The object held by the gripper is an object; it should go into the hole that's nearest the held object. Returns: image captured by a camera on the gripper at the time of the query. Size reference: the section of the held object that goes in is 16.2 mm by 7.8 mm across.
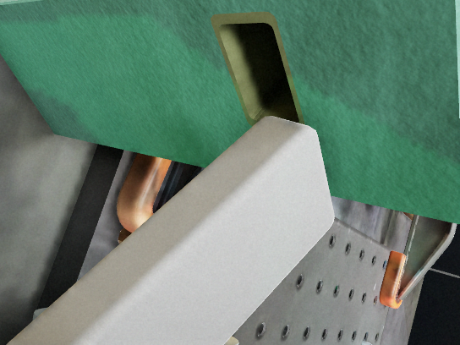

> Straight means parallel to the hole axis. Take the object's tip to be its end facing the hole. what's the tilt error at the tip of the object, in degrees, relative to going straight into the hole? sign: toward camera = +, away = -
+8°
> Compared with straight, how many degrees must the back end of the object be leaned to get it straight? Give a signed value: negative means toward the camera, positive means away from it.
-8°
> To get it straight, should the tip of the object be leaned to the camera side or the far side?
Lean it 8° to the far side.
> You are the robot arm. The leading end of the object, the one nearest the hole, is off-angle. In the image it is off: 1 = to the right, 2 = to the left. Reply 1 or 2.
1
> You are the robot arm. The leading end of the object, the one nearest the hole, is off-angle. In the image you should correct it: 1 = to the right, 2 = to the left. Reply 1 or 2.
2
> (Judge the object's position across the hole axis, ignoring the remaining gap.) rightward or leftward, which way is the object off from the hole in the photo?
rightward
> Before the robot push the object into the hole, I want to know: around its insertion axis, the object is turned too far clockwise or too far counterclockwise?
Too far counterclockwise
